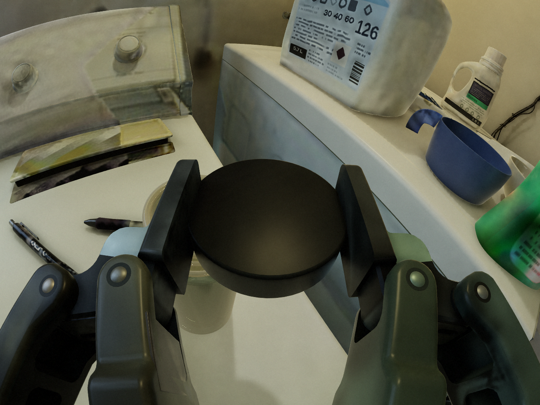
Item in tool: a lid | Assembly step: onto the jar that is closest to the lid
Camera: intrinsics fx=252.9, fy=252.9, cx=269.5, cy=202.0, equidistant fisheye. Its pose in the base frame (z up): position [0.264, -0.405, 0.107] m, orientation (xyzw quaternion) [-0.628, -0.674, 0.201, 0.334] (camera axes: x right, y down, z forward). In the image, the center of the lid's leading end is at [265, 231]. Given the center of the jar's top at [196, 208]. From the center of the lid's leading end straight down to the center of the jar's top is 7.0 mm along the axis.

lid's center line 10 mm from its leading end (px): [267, 211]
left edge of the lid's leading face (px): [192, 228]
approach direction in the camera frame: [-0.20, 0.69, 0.70]
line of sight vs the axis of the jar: 42 degrees
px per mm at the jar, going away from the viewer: 1.9
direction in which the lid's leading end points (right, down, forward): [-0.06, 0.70, 0.71]
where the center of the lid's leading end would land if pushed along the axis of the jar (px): [262, 242]

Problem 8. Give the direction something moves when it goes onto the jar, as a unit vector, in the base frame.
[0.00, 0.00, -1.00]

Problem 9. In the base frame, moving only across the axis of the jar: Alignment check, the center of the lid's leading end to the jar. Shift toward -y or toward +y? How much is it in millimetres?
-y, 26.9 mm

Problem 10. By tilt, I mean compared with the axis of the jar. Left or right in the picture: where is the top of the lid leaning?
Left

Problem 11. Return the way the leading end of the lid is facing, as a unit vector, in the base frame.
[0.00, 0.14, -0.99]

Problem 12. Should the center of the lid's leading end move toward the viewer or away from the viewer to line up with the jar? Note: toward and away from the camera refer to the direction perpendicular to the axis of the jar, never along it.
away

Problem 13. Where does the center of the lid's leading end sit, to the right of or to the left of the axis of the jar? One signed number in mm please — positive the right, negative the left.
26.8

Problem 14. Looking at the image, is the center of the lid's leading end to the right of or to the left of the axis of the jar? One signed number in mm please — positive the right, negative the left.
26.8

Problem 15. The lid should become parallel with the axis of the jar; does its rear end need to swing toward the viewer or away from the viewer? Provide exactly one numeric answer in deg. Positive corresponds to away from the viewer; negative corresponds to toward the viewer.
0

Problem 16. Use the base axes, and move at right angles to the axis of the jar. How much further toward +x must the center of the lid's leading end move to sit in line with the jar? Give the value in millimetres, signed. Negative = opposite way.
-12.6
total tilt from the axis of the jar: 8 degrees
